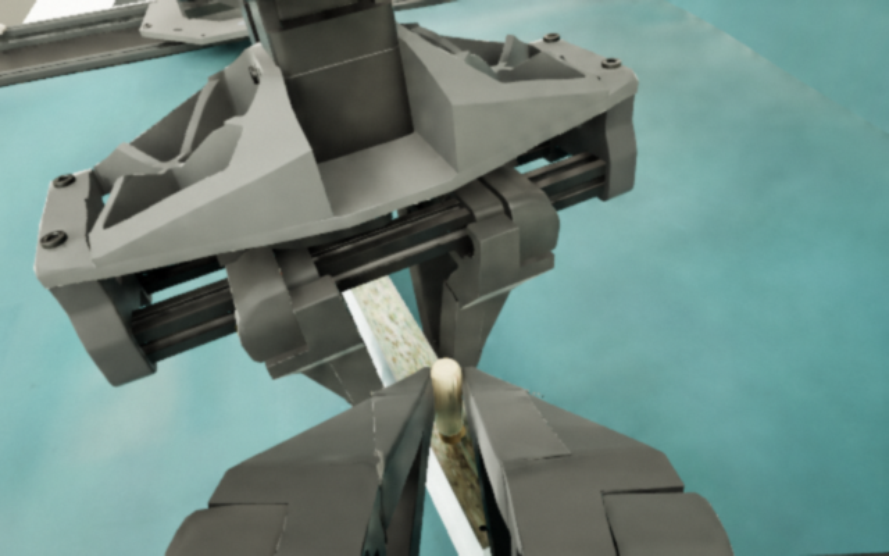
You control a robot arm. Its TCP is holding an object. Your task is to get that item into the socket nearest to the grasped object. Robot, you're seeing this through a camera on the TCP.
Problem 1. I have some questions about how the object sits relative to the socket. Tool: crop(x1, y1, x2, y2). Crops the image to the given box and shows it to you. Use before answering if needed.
crop(390, 330, 550, 490)
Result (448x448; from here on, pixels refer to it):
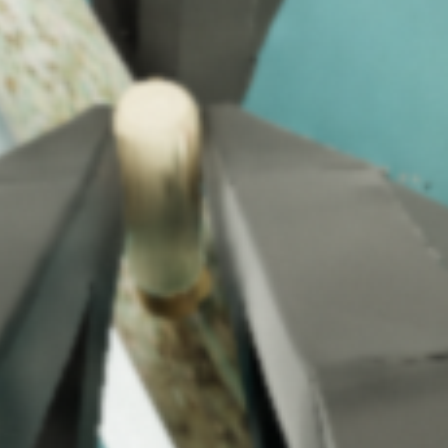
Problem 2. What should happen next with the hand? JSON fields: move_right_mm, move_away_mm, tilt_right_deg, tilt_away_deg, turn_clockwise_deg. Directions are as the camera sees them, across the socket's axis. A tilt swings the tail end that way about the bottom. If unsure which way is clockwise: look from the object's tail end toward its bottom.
{"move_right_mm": 0.7, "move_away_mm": 2.4, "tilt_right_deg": -4, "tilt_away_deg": -4, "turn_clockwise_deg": 0}
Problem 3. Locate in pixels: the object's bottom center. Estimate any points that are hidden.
[165, 273]
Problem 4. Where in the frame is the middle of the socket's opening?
[174, 284]
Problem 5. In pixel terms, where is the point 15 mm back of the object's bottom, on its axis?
[159, 172]
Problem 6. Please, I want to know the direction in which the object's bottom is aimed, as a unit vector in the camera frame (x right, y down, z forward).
[0.05, 0.80, 0.60]
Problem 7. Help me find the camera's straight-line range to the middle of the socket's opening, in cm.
18.2 cm
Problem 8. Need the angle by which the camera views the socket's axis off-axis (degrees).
34
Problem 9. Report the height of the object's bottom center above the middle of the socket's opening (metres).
0.0057
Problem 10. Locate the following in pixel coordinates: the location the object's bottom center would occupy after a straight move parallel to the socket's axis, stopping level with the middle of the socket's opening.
[171, 304]
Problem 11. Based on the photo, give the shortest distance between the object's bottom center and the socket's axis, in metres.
0.0025
